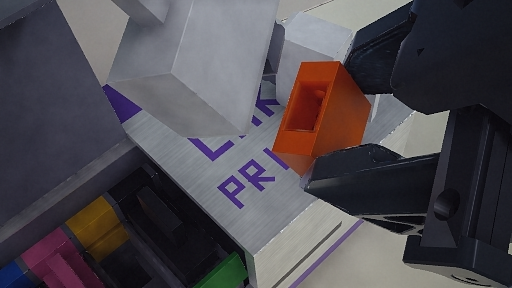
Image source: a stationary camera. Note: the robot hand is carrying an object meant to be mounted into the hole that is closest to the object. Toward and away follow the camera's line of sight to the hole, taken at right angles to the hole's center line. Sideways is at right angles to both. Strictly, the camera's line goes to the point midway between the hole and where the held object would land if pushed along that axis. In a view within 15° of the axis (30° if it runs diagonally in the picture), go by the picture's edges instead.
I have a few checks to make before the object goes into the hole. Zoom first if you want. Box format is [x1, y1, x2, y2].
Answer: [150, 0, 370, 220]
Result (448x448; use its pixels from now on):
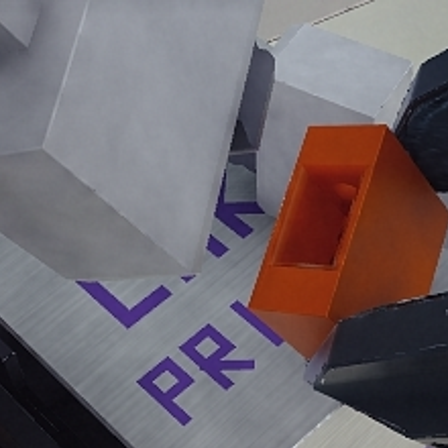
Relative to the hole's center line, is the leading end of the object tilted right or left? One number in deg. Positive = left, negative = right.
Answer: 0.5
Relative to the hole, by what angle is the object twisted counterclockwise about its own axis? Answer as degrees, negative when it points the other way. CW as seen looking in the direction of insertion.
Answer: 7.2
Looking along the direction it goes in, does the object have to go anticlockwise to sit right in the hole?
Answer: No
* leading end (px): (250, 118)
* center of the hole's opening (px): (318, 215)
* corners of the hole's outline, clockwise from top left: (304, 168), (362, 168), (332, 265), (274, 262)
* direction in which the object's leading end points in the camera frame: [0.52, 0.43, 0.74]
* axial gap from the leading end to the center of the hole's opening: 24 mm
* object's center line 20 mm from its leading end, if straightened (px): (166, 28)
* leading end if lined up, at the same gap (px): (235, 129)
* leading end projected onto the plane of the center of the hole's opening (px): (331, 205)
